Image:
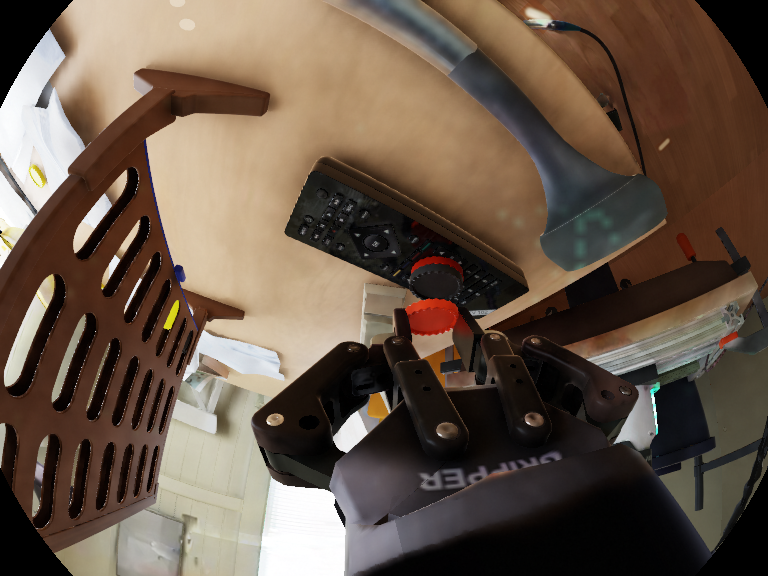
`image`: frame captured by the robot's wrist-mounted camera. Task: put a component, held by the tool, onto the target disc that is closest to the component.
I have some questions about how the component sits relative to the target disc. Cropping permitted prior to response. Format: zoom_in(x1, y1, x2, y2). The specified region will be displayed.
zoom_in(360, 230, 490, 360)
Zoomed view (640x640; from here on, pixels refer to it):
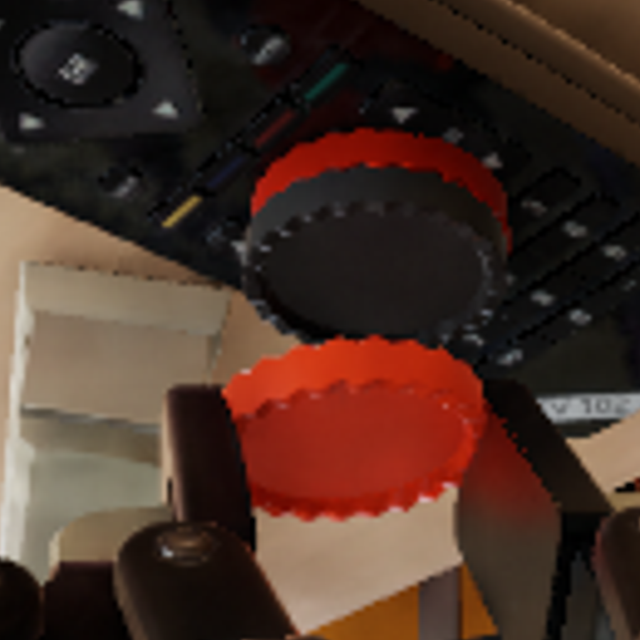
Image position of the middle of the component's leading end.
(344, 412)
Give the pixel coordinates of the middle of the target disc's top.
(374, 287)
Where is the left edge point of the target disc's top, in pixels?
(240, 285)
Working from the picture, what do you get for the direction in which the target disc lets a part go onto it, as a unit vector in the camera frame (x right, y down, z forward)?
[0.11, -0.82, 0.57]
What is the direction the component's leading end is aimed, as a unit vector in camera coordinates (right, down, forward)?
[-0.02, -0.81, 0.58]
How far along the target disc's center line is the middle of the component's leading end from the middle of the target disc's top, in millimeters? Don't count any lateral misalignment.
17 mm
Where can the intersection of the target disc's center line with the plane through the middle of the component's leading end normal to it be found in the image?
(372, 410)
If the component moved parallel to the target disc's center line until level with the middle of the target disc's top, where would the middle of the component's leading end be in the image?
(348, 289)
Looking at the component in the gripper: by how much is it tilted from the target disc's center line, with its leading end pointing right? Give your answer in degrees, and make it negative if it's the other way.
-7
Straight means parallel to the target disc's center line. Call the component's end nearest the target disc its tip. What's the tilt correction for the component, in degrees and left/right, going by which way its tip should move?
7° right
